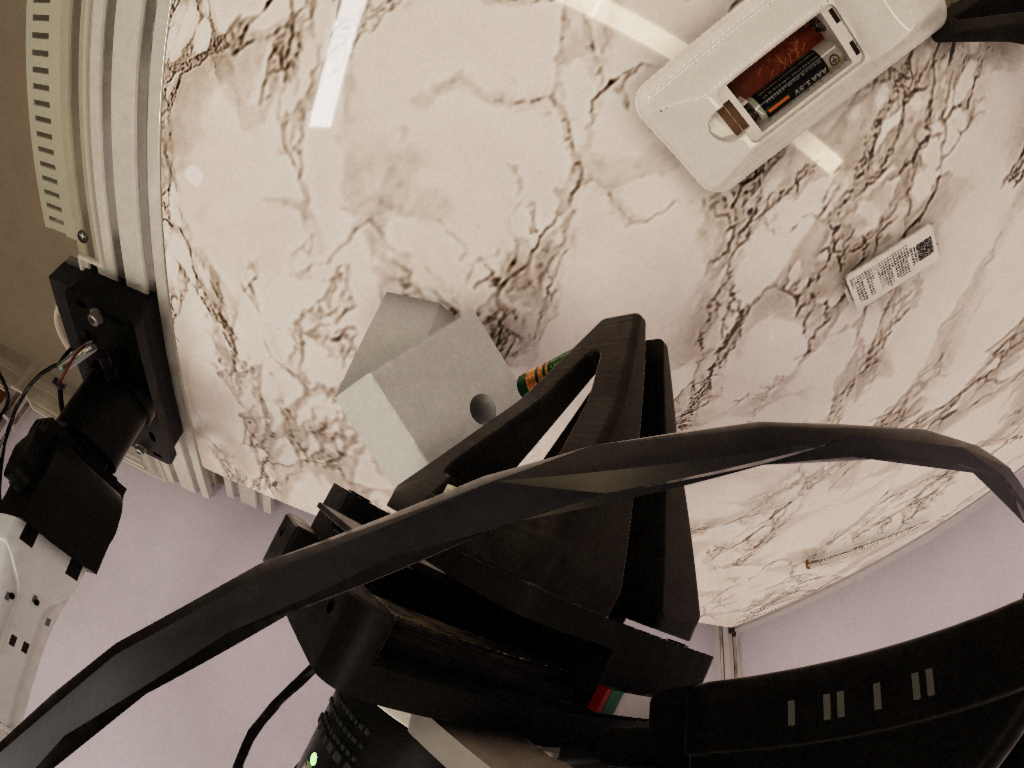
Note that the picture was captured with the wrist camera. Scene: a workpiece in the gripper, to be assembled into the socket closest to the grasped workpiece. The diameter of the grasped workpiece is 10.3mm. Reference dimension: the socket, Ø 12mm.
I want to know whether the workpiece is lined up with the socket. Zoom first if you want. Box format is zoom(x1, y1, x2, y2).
zoom(450, 320, 580, 450)
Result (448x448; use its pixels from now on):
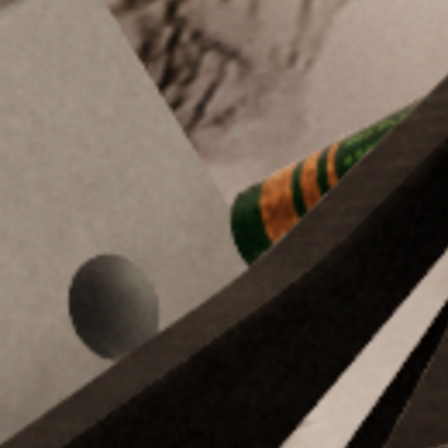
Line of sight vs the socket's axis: 35°
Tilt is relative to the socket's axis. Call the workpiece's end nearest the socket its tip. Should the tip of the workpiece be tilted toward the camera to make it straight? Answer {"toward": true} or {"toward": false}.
{"toward": false}
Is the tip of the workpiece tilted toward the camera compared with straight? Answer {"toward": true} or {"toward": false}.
{"toward": true}
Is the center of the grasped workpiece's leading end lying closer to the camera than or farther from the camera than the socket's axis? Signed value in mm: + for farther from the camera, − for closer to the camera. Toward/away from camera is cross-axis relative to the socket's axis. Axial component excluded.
-2
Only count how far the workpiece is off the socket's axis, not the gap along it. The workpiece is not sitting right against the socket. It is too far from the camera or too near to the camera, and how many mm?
Too near to the camera, by 2 mm.
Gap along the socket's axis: 29 mm
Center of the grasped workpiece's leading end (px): (259, 240)
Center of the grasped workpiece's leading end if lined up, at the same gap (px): (280, 251)
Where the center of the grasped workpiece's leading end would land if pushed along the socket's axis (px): (95, 298)
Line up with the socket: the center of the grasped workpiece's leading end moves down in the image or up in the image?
Down
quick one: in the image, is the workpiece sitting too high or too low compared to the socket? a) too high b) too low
a
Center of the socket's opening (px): (114, 307)
